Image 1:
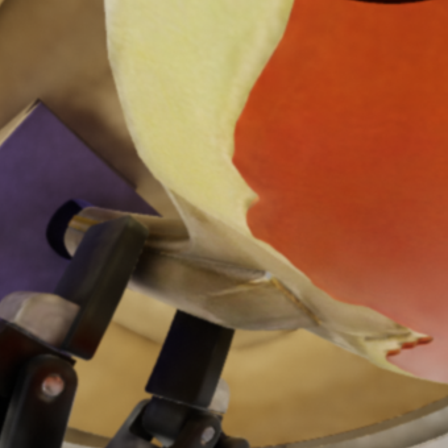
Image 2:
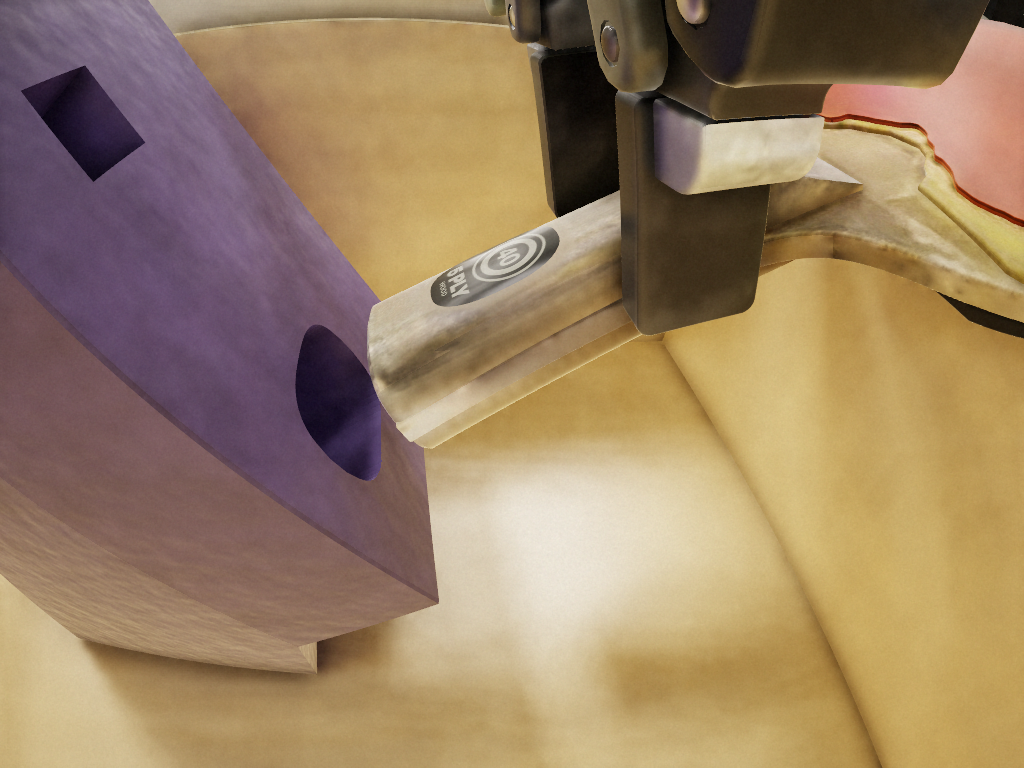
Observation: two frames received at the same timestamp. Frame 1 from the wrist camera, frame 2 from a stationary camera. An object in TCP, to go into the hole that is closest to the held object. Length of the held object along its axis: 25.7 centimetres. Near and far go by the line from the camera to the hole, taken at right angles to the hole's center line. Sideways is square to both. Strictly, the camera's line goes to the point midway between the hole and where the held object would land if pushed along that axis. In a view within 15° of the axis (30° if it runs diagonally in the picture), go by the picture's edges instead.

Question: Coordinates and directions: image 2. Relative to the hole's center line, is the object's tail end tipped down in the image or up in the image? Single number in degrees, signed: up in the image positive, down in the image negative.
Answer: -1

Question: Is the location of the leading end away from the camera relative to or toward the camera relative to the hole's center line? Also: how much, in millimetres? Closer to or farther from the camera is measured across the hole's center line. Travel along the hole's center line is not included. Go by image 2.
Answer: toward, 1.0 mm

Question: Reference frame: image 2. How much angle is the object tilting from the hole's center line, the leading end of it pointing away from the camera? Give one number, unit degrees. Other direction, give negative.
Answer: -1

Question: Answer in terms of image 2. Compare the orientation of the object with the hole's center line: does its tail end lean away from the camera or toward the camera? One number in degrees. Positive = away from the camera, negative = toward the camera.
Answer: 1
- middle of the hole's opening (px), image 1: [84, 236]
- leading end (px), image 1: [99, 242]
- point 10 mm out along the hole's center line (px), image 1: [92, 239]
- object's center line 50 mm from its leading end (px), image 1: [165, 263]
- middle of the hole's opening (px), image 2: [342, 398]
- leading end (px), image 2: [396, 377]
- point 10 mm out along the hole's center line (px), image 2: [379, 378]
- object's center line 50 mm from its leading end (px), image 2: [619, 267]
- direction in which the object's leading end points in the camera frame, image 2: [-0.89, 0.42, 0.16]
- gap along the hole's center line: 13.8 mm
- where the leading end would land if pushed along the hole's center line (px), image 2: [344, 405]
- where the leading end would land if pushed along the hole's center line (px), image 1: [87, 237]

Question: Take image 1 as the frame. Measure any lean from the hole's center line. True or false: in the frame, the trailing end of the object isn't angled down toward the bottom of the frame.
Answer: True

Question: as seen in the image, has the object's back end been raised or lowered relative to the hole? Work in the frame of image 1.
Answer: it's been raised.
